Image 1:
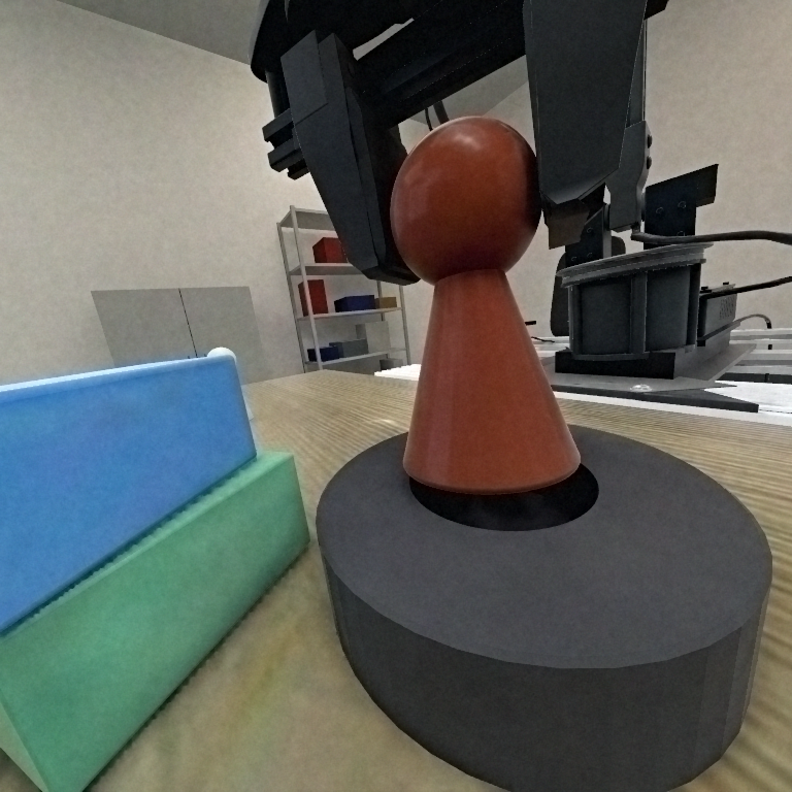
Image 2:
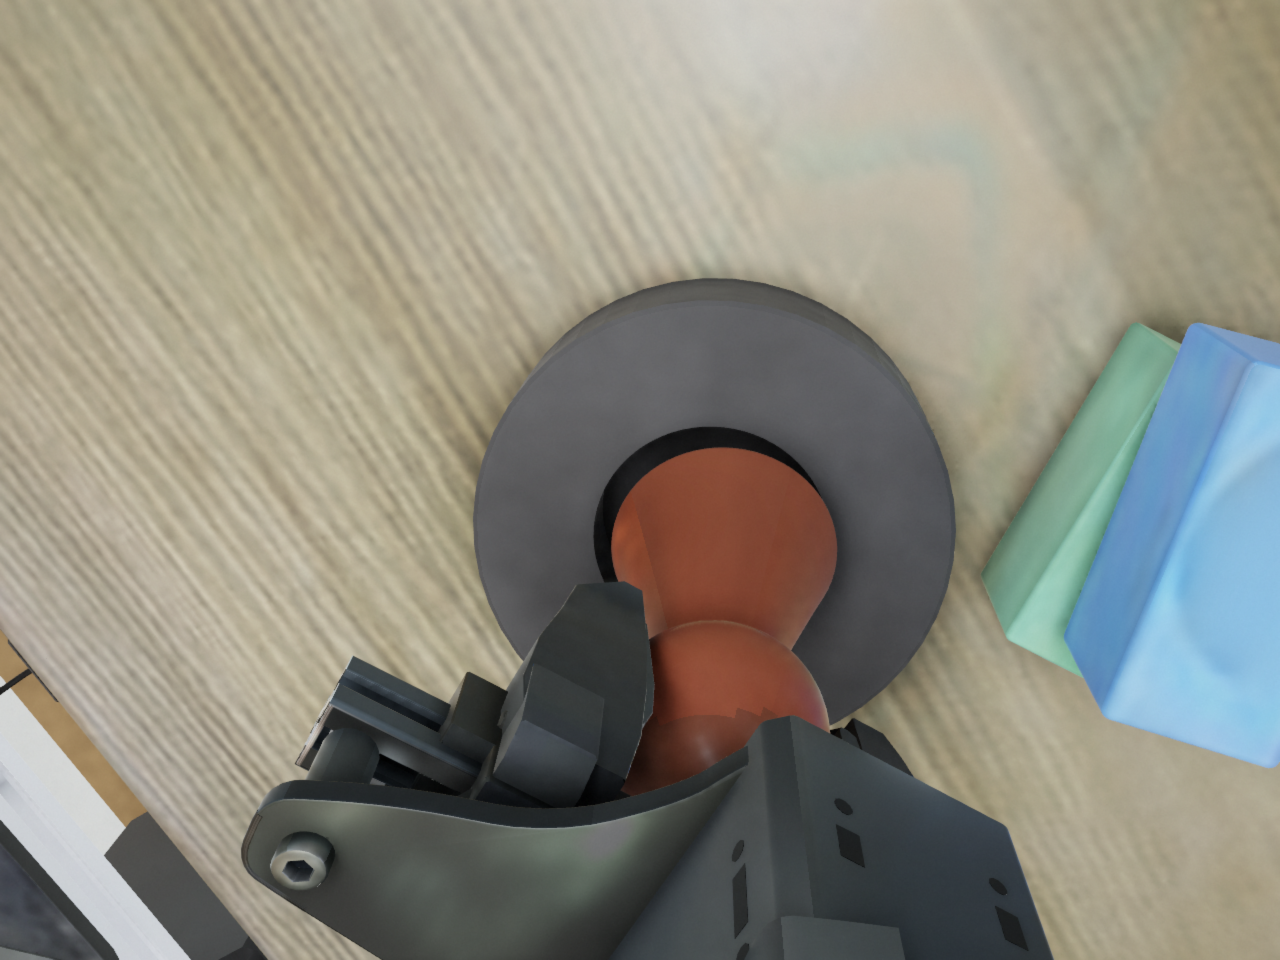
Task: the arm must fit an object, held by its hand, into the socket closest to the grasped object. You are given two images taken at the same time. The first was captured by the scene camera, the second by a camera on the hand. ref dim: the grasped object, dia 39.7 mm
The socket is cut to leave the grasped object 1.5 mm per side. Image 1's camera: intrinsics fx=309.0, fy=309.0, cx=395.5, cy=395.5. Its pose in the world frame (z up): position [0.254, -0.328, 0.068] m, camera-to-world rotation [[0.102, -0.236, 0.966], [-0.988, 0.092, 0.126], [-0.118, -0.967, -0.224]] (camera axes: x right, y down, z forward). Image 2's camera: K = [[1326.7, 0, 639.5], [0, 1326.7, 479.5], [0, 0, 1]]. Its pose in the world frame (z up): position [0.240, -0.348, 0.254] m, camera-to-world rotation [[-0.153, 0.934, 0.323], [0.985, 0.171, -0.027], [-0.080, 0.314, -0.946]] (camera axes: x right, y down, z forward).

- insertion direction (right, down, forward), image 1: [0.12, 0.97, 0.22]
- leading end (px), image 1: [485, 460]
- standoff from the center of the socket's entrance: 4.2 mm
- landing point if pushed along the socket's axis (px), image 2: [724, 538]
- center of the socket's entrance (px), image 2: [710, 540]
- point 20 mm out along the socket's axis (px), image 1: [491, 395]
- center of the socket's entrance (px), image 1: [495, 474]
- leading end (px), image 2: [723, 547]
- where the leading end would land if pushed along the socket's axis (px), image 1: [486, 476]
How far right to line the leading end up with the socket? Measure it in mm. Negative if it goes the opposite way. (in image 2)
-2.4
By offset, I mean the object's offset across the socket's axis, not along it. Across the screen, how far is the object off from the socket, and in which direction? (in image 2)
2.4 mm to the right
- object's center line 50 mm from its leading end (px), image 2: [714, 709]
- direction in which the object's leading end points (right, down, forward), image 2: [0.08, -0.42, 0.90]
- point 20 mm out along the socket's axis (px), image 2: [707, 583]
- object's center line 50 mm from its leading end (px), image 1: [465, 245]
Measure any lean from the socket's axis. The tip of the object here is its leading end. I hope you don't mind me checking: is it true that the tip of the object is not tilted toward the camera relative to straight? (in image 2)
No
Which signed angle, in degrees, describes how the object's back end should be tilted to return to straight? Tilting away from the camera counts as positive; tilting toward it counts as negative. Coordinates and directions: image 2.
-6°
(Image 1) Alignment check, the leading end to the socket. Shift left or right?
right
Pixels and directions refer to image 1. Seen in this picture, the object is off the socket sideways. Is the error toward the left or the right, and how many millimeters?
Toward the left, 2.2 mm
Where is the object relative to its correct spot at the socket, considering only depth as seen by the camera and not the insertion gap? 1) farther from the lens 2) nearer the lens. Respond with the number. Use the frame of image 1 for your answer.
2
